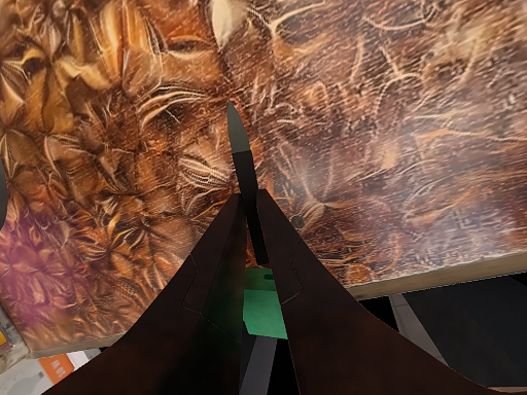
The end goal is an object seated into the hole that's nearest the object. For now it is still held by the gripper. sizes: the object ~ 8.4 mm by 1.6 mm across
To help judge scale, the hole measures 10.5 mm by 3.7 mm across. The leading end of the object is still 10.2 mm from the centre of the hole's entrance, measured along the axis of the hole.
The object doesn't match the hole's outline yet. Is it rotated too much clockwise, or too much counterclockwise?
It's rotated too much counterclockwise.
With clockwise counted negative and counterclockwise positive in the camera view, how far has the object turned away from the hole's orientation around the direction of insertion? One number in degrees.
+21°
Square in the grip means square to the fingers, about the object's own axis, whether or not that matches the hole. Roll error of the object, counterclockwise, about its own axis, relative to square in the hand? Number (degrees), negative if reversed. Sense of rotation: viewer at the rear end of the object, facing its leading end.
7
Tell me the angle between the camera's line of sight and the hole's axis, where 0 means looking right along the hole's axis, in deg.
45°
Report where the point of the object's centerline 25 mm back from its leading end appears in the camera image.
(256, 223)
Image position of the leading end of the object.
(264, 263)
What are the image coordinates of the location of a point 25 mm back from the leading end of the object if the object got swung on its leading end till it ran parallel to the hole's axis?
(255, 223)
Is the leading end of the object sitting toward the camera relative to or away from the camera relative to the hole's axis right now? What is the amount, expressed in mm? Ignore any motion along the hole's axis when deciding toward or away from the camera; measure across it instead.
Away, 0.5 mm
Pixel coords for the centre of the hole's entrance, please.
(272, 276)
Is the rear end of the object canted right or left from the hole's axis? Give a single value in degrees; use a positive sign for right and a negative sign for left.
2
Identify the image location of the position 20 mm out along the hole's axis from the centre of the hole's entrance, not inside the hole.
(266, 248)
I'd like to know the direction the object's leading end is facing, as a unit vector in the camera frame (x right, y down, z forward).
[0.16, 0.91, 0.38]
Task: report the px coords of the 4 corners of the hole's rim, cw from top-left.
(264, 274), (282, 274), (281, 280), (263, 279)
